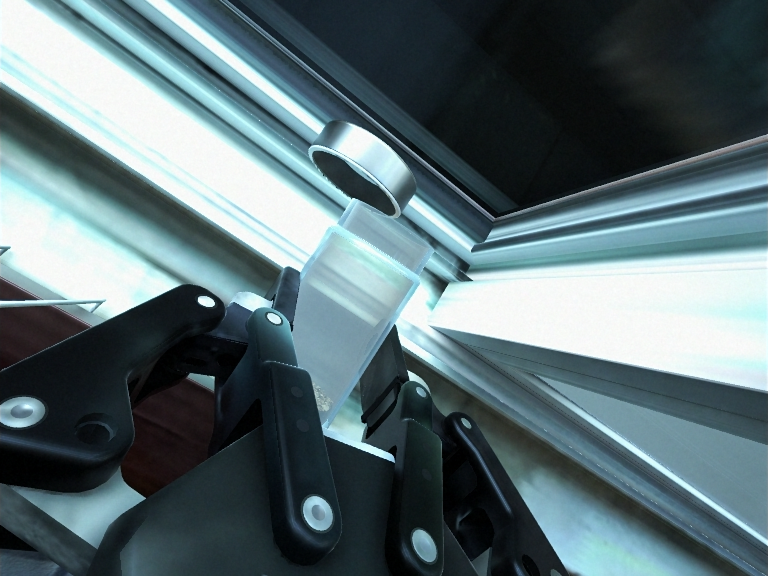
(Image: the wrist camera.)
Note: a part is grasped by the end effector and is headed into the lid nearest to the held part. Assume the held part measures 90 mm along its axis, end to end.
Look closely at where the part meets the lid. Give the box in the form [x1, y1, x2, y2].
[190, 80, 560, 450]
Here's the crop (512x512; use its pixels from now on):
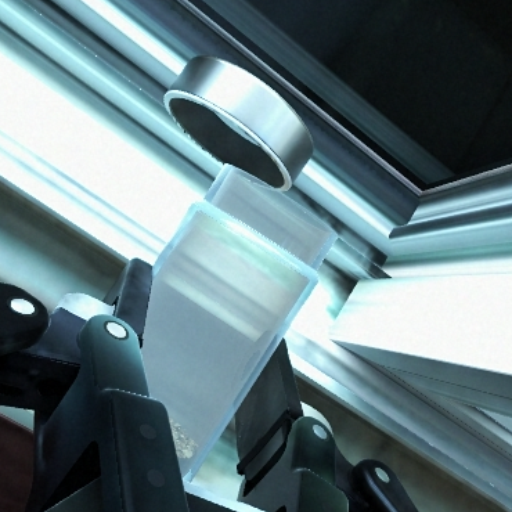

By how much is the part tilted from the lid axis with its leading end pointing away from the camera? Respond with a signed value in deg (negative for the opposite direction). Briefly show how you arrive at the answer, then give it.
If it were straight, the part would be seen about 75° from end-on
It's seen about 84° from end-on
Its rear end leans 84 - 75 = 9° away from the camera, so its leading end points toward the camera
Final answer: -9

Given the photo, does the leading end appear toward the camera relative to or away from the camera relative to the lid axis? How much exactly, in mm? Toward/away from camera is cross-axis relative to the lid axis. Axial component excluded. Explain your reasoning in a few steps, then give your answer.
Leading end at [281, 200], lid at [227, 145]
Gap along the axis ≈ 5.3 mm
Pushed straight in, it lands at [291, 186]
Its miss has a component of 4.8 px toward the camera
Scale that way ≈ 0.97 px/mm
Offset = 4.8 / 0.97 = 4.9 mm
Final answer: toward, 4.9 mm

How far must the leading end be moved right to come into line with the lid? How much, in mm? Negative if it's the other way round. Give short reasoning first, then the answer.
Leading end at [281, 200], lid at [227, 145]
Gap along the axis ≈ 5.3 mm
Pushed straight in, it lands at [291, 186]
Its miss has a component of 76.2 px right
Scale that way ≈ 3.47 px/mm
Offset = 76.2 / 3.47 = 22.0 mm
Final answer: -22.0
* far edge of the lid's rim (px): [220, 162]
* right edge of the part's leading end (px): [336, 236]
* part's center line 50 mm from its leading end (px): [191, 347]
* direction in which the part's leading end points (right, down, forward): [0.53, -0.85, -0.04]
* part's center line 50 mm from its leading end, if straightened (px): [183, 347]
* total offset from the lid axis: 22.5 mm
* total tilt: 9 degrees
